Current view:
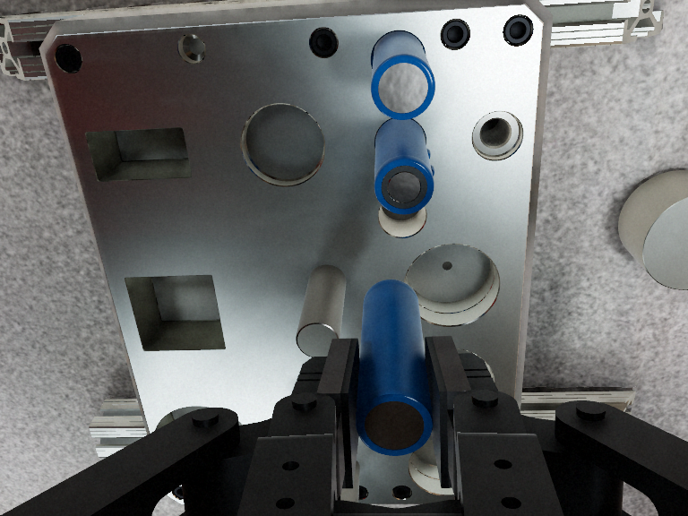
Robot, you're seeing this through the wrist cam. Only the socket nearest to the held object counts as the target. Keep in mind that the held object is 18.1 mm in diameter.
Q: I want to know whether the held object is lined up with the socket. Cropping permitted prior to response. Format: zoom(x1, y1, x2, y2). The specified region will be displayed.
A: zoom(160, 40, 550, 430)
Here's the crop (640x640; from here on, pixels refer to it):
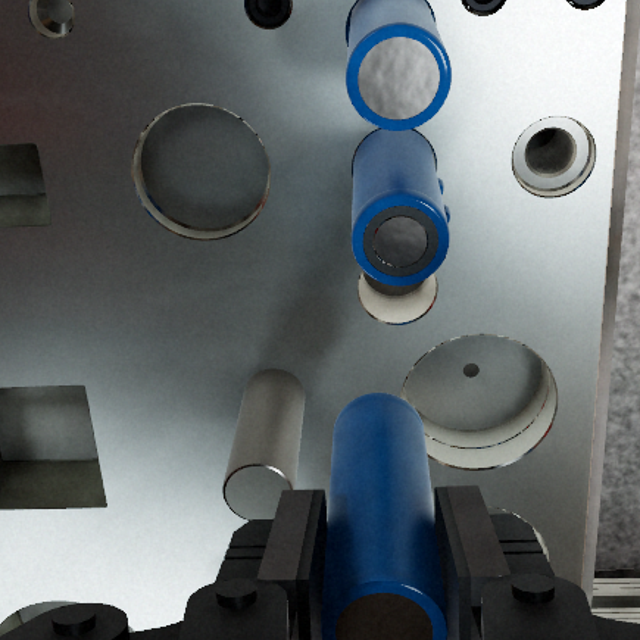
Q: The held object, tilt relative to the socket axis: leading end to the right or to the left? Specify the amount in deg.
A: 0°
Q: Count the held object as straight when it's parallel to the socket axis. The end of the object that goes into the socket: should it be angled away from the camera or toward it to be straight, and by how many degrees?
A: Toward the camera, 5°
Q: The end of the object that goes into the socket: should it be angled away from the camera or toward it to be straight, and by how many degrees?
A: Toward the camera, 5°
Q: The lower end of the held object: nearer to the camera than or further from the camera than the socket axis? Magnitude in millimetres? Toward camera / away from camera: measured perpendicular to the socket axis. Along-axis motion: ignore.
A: 10.0 mm further
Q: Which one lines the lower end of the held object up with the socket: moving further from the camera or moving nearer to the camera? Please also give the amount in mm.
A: 10.0 mm nearer
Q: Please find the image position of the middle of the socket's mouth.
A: [397, 288]
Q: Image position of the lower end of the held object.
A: [378, 431]
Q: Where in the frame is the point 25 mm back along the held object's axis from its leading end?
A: [380, 495]
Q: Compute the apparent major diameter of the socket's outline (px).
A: 78
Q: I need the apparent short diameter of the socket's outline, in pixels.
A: 70
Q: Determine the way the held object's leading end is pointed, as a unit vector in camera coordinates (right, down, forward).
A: [0.06, -0.38, 0.92]
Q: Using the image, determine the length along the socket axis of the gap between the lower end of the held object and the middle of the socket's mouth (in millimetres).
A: 49.1
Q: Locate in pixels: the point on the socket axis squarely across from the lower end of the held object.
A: [406, 386]
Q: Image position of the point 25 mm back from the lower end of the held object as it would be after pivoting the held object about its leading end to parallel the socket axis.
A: [381, 504]
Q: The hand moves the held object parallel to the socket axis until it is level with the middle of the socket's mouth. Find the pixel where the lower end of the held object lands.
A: [374, 327]
